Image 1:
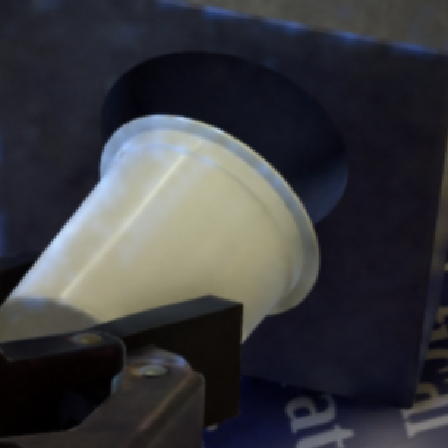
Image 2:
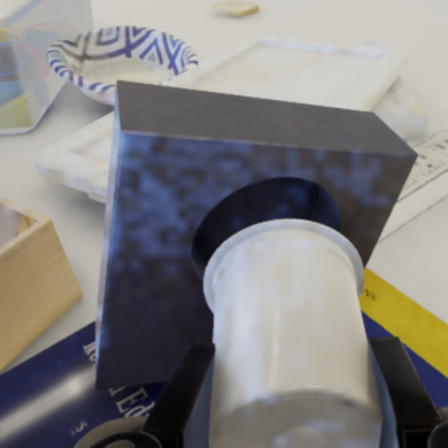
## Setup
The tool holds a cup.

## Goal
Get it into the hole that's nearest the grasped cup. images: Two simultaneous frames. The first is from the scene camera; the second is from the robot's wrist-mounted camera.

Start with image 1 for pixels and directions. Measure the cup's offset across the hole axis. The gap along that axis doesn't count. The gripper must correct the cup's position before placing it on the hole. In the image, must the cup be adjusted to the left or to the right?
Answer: To the left

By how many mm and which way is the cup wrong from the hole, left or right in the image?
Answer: 2 mm right

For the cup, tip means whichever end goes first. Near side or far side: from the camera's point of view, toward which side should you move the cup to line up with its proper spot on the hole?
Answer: Near side

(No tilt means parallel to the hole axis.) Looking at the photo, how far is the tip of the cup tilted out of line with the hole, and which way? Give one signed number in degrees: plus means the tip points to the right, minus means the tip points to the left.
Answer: 15°
